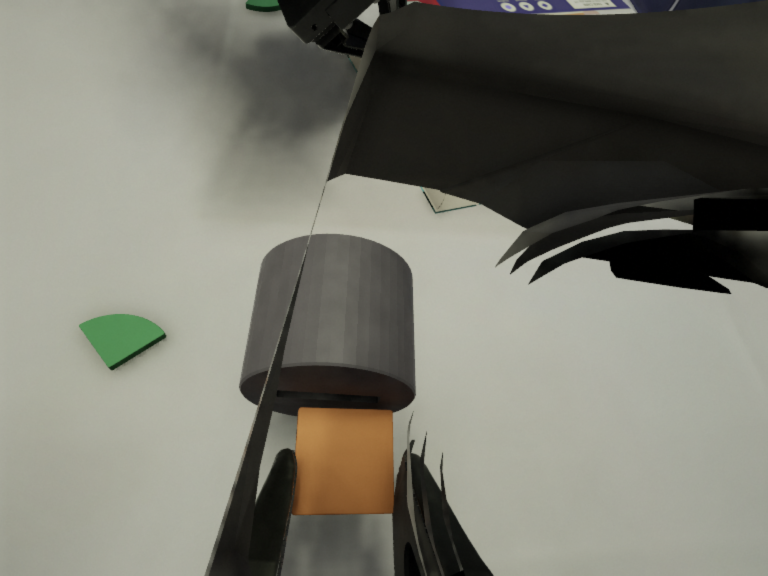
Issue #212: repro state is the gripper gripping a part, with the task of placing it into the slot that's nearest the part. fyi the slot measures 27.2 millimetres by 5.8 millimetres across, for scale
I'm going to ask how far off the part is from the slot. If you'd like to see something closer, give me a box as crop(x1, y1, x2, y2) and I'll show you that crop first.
crop(220, 306, 490, 576)
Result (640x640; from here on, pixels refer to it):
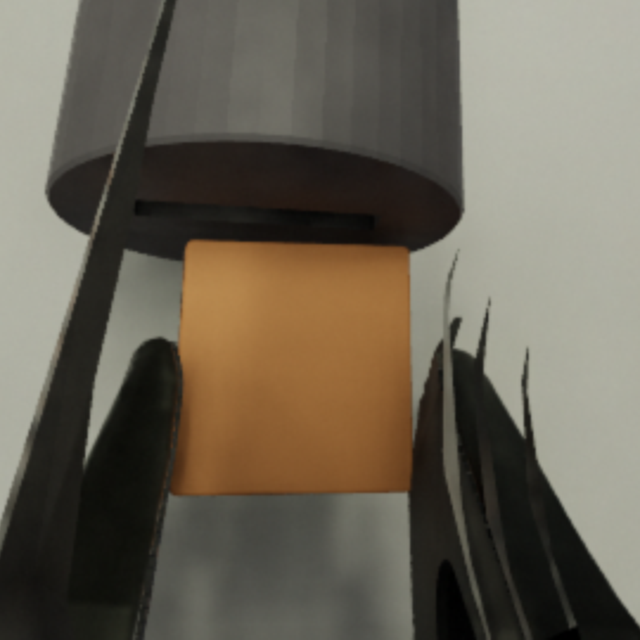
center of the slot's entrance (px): (257, 215)
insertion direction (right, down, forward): [0.01, -0.86, 0.52]
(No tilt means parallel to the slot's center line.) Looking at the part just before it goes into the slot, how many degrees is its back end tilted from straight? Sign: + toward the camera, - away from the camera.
-6°
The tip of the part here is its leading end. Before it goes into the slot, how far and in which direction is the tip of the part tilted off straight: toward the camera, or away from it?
6° toward the camera
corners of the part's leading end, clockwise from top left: (186, 239), (410, 245), (402, 251), (184, 245)
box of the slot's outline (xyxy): [133, 199, 381, 230]
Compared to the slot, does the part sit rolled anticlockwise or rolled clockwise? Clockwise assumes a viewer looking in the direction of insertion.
clockwise
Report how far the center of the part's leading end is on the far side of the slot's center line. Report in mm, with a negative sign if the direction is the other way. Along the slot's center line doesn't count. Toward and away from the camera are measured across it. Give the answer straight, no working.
5.1
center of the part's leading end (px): (297, 245)
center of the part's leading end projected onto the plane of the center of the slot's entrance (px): (298, 230)
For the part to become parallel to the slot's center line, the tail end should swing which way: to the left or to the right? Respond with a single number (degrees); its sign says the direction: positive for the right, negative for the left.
-2
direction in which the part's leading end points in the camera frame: [-0.01, -0.91, 0.42]
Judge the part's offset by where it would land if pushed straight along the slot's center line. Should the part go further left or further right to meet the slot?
left
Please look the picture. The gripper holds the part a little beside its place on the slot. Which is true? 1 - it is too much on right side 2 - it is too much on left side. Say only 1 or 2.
1
